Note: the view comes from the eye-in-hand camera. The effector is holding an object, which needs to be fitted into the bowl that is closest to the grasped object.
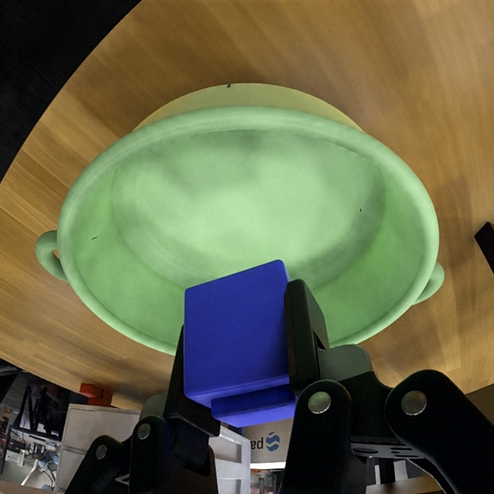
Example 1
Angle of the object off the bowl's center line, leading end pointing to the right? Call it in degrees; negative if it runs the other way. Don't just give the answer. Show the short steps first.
Leading end at (246, 296)
30 mm back along its center line: (256, 372)
If it were straight, that would be at (245, 373)
The difference has a component of 10.7 px to the right
At about 3.13 px/mm, that's 10.7 / 3.13 = 3.4 mm
Its rear end leans asin(3.4 / 30) = 7° that way, so its leading end points to the left
Final answer: -7
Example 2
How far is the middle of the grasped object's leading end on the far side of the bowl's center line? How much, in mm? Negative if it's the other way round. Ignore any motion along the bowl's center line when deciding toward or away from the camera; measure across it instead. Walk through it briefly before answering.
Leading end at (246, 296), bowl at (247, 299)
Gap along the axis ≈ 4.4 mm
Pushed straight in, it lands at (246, 286)
Its miss has a component of 13.3 px nearer to the camera
Scale that way ≈ 1.42 px/mm
Offset = 13.3 / 1.42 = 9.4 mm
Final answer: -9.4
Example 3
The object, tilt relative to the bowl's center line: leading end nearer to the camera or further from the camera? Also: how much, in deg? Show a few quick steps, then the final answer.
If it were straight, the object would be seen about 57° from end-on
It's seen about 56° from end-on
Its rear end leans 57 - 56 = 1° nearer to the camera, so its leading end points further from the camera
Final answer: 1° further
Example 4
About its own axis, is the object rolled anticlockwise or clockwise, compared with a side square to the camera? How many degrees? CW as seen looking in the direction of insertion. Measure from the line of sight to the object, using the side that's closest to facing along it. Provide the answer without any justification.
16° anticlockwise
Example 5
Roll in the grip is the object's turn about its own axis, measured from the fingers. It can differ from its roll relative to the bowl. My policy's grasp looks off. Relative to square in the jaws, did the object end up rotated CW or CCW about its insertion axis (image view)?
CW
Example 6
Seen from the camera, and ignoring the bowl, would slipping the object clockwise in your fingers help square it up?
No
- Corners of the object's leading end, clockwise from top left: (182, 287), (281, 255), (302, 302), (220, 326)
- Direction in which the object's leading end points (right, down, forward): [-0.09, -0.72, 0.68]
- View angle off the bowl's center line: 58°
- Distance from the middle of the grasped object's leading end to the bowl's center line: 9.4 mm
